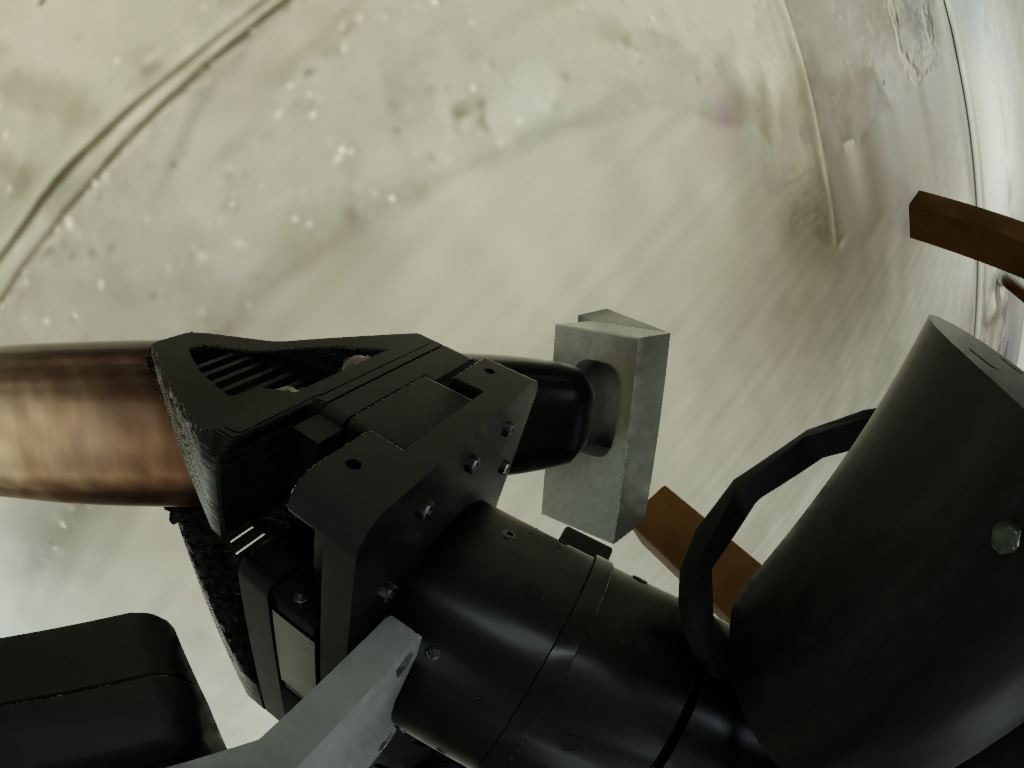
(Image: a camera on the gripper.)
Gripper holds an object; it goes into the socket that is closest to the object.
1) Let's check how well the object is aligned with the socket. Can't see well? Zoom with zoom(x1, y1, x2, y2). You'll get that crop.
zoom(490, 310, 680, 500)
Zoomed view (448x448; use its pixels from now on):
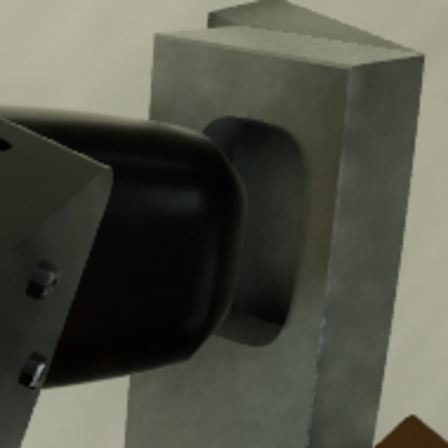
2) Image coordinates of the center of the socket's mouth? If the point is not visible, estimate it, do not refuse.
(242, 233)
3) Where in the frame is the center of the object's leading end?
(219, 244)
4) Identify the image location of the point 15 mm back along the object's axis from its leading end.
(146, 247)
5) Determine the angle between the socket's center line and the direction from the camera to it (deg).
35
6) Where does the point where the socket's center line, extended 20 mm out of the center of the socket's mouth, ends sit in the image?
(177, 255)
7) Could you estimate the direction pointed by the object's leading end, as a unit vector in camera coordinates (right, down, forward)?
[0.88, 0.00, 0.47]
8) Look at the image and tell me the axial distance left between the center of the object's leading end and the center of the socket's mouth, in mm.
10.5
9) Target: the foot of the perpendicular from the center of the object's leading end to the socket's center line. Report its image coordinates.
(209, 244)
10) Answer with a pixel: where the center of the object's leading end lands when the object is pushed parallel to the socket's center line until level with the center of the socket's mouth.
(252, 233)
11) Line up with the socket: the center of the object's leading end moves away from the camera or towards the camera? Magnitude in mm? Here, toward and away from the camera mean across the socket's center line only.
2.1 mm away
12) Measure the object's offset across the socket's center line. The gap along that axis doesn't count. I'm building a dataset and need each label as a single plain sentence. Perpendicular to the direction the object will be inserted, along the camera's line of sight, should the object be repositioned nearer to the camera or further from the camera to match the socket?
It should be repositioned further from the camera.
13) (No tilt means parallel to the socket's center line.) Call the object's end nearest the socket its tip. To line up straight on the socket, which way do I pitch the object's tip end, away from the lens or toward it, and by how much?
Away from the lens, 17°
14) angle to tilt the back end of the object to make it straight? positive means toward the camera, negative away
+17°
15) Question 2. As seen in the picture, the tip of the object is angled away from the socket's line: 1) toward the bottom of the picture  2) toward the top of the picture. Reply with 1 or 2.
1
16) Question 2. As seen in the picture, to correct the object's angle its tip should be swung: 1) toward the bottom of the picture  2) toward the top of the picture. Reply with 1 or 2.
2
